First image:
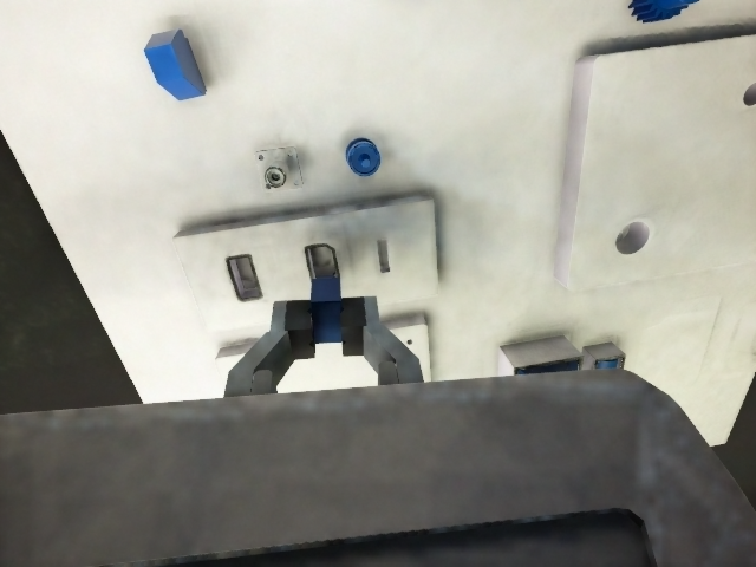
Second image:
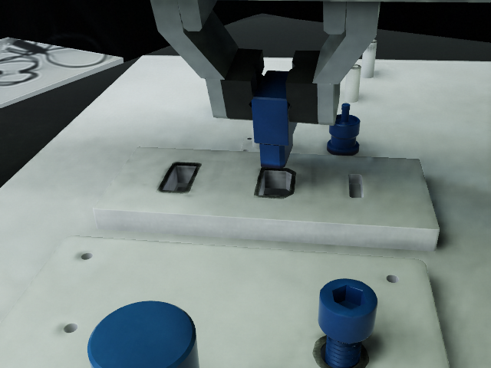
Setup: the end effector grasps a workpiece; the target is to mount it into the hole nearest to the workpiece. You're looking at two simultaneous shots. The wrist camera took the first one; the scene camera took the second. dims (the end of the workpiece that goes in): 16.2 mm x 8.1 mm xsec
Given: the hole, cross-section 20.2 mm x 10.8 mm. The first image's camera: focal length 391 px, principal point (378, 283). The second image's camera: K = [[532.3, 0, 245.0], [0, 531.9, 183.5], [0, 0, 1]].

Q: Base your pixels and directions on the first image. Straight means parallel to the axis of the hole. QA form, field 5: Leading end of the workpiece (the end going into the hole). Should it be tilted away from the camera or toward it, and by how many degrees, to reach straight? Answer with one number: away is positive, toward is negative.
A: 6.6°
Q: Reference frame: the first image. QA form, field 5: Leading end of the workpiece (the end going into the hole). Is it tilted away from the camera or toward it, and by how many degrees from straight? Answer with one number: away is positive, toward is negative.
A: -6.6°
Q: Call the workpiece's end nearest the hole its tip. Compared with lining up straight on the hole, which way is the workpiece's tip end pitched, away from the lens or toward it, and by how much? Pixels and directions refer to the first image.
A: Toward the lens, 6.6°
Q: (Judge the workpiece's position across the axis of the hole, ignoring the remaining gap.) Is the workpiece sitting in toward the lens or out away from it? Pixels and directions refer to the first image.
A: out
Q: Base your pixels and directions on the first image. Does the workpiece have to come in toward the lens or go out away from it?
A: in
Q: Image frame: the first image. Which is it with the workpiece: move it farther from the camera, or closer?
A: Move it closer to the camera, 5.2 mm.
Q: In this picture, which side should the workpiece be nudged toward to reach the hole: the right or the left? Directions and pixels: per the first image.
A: It should be nudged toward the left.
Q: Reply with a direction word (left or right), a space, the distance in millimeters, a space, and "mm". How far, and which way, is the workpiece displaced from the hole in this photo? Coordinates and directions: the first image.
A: right 2.0 mm
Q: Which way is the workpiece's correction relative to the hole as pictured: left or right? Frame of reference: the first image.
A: Left
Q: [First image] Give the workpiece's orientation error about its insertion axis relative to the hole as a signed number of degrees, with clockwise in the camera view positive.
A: 7.3°
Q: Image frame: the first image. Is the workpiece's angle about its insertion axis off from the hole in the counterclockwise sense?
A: No.
